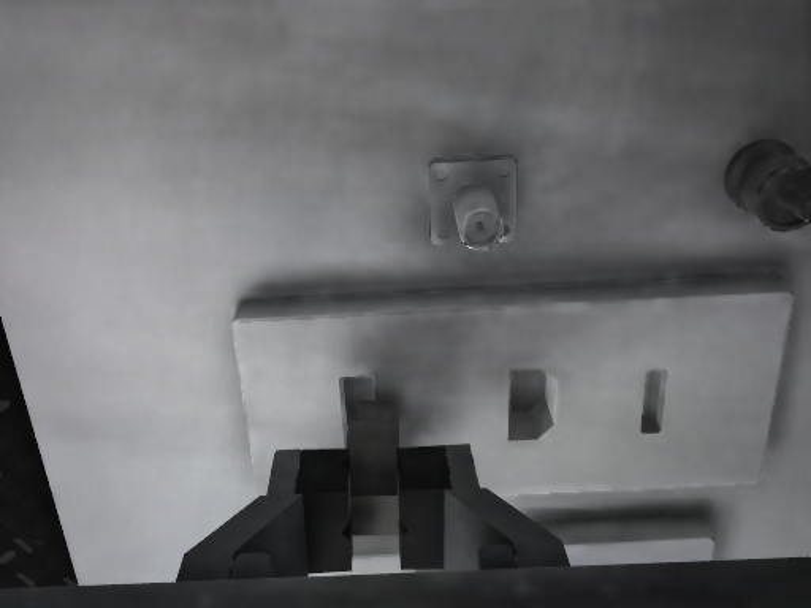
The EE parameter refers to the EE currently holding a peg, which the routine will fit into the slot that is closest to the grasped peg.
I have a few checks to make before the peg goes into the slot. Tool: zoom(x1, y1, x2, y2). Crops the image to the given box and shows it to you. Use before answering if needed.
zoom(290, 330, 500, 540)
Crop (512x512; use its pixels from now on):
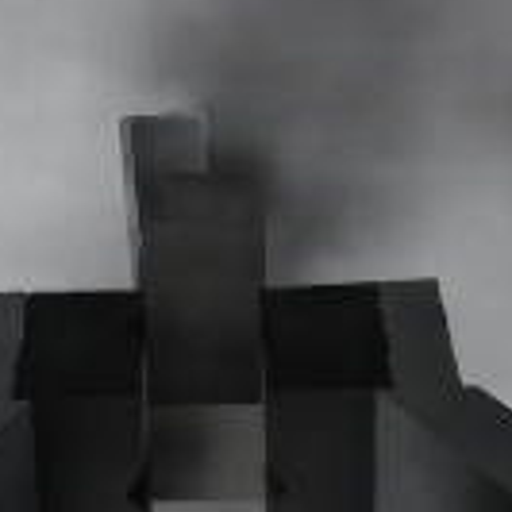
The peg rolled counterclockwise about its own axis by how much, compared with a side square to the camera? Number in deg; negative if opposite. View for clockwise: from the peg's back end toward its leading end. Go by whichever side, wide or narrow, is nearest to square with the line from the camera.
1
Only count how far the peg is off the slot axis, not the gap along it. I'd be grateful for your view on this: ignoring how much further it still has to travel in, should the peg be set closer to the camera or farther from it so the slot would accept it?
closer
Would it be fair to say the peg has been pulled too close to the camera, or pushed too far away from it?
pushed
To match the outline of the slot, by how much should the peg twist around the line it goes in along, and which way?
Anticlockwise, 2°.
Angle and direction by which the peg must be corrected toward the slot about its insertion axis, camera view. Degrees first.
2° counterclockwise
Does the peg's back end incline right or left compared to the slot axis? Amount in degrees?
0 degrees
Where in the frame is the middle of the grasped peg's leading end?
(208, 257)
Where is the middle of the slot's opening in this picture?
(169, 207)
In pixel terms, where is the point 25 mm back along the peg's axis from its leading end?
(206, 448)
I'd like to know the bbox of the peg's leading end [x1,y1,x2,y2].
[167, 171, 247, 340]
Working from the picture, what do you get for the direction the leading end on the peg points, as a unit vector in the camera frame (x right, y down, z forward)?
[-0.03, -0.46, 0.89]
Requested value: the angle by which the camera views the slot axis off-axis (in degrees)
34 degrees
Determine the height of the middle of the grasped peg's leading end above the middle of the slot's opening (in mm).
2.8 mm
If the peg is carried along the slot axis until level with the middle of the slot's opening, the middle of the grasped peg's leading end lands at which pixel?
(208, 239)
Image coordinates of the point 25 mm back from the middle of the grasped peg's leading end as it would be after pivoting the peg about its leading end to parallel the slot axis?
(207, 445)
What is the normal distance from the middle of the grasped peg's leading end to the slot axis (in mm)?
4.9 mm
